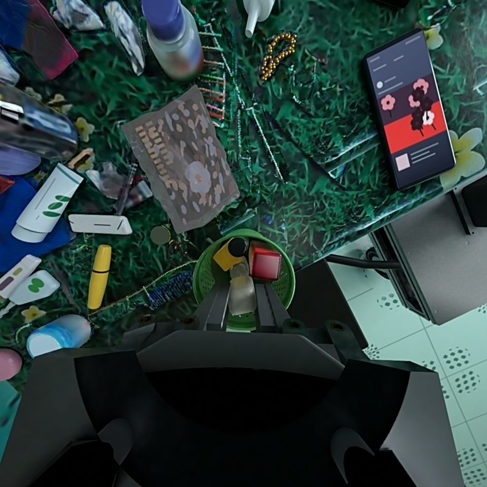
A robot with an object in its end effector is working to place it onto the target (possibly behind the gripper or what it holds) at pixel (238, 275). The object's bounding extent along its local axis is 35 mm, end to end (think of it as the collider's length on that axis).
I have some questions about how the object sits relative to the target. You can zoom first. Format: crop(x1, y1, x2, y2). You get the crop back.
crop(190, 250, 290, 350)
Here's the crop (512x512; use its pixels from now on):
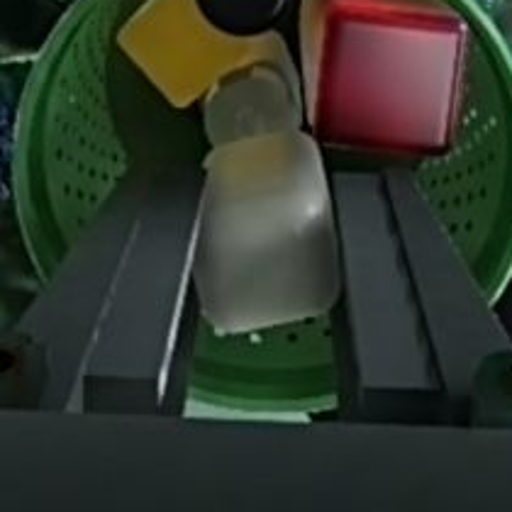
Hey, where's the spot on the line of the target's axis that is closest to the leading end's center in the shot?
[242, 188]
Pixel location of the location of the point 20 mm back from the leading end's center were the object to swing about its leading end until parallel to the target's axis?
[265, 238]
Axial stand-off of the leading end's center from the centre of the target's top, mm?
32.2 mm
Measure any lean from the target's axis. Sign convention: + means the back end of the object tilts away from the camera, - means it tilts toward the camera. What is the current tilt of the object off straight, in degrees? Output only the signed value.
-3
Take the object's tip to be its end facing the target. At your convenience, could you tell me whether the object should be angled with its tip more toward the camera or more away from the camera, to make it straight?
Toward
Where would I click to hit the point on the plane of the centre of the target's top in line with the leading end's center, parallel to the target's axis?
[269, 128]
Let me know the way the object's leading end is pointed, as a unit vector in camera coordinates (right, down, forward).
[0.01, -0.11, 0.99]
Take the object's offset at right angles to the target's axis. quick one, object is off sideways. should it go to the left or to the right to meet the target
to the left
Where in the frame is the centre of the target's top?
[248, 129]
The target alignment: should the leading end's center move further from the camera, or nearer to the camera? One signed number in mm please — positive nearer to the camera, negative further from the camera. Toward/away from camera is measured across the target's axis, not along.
-0.5
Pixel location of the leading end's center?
[267, 188]
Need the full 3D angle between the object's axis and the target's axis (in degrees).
3
